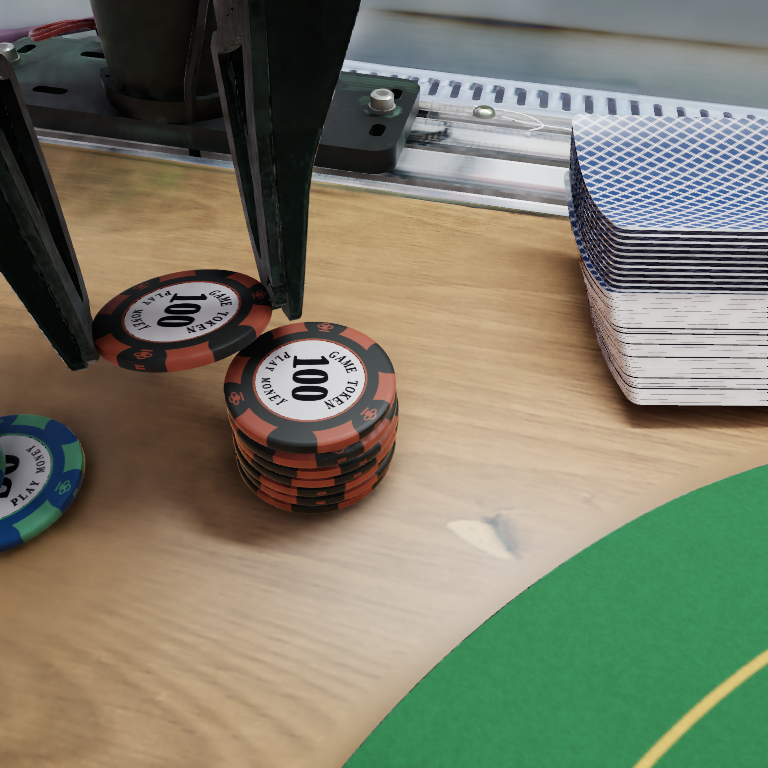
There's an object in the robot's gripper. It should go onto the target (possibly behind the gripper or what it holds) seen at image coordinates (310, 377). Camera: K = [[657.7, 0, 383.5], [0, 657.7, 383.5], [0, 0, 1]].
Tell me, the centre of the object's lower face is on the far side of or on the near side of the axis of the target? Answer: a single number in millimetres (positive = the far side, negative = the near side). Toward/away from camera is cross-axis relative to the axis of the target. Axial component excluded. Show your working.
Leading end at (185, 321), target at (310, 377)
Gap along the axis ≈ 9.5 mm
Pushed straight on, it lands at (193, 351)
Its miss has a component of 43.6 px to the far side
Scale that way ≈ 2.99 px/mm
Offset = 43.6 / 2.99 = 14.6 mm
Answer: 14.6

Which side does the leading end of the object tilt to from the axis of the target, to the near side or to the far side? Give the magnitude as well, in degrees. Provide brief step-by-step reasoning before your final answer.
If it were straight, the object would be seen about 50° from end-on
It's seen about 60° from end-on
Its rear end leans 60 - 50 = 10° to the far side, so its leading end points to the near side
Answer: near side, 10°

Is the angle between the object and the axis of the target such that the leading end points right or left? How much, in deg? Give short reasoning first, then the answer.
Leading end at (185, 321)
10 mm back along its center line: (174, 283)
If it were straight, that would be at (176, 287)
The difference has a component of 1.7 px left
At about 4.76 px/mm, that's 1.7 / 4.76 = 0.4 mm
Its rear end leans asin(0.4 / 10) = 2° that way, so its leading end points right
Answer: right, 2°

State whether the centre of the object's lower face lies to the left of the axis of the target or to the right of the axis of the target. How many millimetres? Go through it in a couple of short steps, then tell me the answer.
Leading end at (185, 321), target at (310, 377)
Gap along the axis ≈ 9.5 mm
Pushed straight on, it lands at (193, 351)
Its miss has a component of 111.0 px left
Scale that way ≈ 4.34 px/mm
Offset = 111.0 / 4.34 = 25.6 mm
Answer: left, 25.6 mm

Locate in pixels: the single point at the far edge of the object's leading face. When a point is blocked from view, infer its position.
(184, 281)

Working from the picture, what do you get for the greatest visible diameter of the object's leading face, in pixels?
182 px

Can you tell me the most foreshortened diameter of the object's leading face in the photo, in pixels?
89 px

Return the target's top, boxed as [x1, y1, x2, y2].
[222, 320, 396, 445]

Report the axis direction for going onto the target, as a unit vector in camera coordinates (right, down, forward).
[-0.03, 0.68, 0.73]

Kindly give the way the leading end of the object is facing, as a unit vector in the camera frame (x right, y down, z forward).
[0.05, 0.79, 0.61]

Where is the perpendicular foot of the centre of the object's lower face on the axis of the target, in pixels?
(307, 347)
